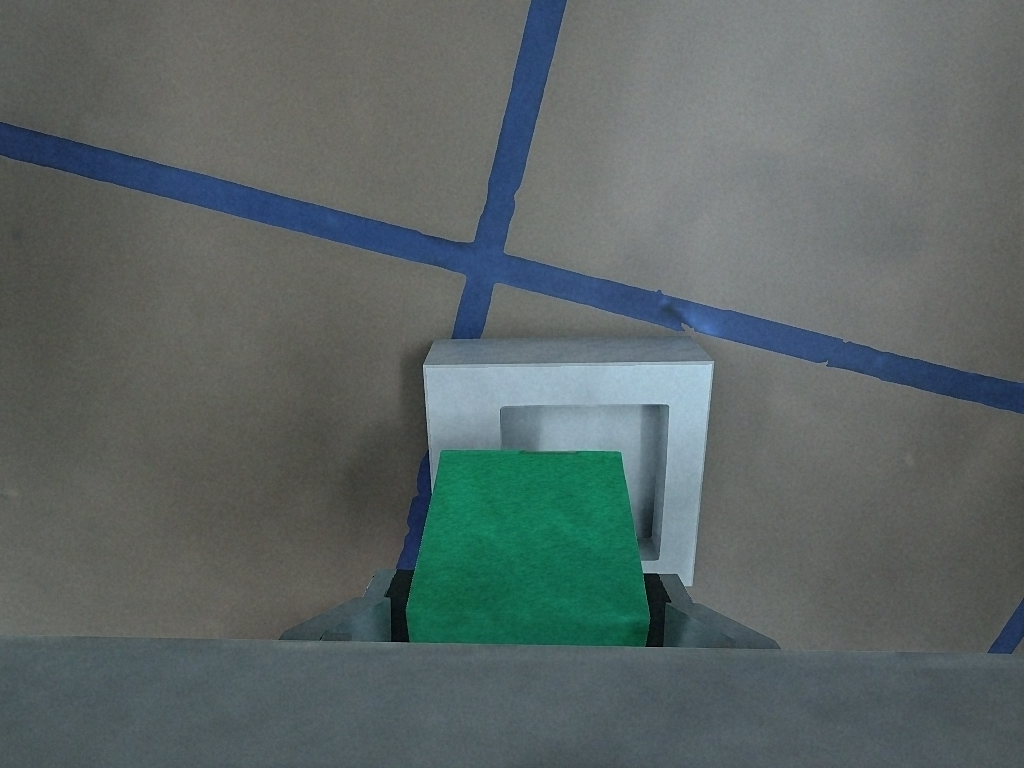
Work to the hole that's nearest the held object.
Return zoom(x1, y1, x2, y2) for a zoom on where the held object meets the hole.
zoom(300, 280, 760, 740)
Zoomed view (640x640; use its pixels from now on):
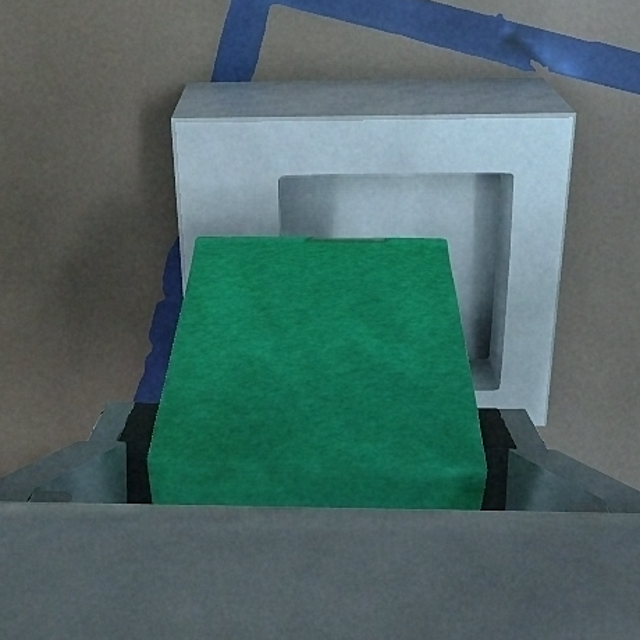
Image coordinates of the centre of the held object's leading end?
[319, 340]
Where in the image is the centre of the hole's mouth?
[393, 287]
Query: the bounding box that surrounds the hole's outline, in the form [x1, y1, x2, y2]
[276, 171, 516, 393]
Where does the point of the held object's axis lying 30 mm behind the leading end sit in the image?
[323, 467]
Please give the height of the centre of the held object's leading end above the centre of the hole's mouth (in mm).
27 mm
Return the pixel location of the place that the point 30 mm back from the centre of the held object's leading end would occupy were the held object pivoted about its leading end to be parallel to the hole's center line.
[322, 441]
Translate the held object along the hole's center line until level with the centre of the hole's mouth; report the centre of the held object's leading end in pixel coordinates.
[317, 275]
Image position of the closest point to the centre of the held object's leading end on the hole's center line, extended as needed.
[406, 354]
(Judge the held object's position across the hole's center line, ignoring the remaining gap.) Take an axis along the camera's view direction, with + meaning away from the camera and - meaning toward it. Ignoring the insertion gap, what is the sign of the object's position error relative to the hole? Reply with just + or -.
-
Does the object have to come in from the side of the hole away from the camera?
No
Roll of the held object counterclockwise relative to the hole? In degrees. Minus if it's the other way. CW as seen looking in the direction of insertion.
-1
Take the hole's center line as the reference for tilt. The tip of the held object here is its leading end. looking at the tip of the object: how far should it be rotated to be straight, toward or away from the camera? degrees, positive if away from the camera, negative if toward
+11°
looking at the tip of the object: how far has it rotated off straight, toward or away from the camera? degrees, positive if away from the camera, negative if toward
-11°
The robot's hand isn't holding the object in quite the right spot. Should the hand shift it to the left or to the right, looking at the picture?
It should shift it to the right.
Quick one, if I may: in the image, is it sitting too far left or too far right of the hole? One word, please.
left
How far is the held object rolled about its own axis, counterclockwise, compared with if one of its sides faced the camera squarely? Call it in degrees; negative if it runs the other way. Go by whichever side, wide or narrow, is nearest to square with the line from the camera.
-2
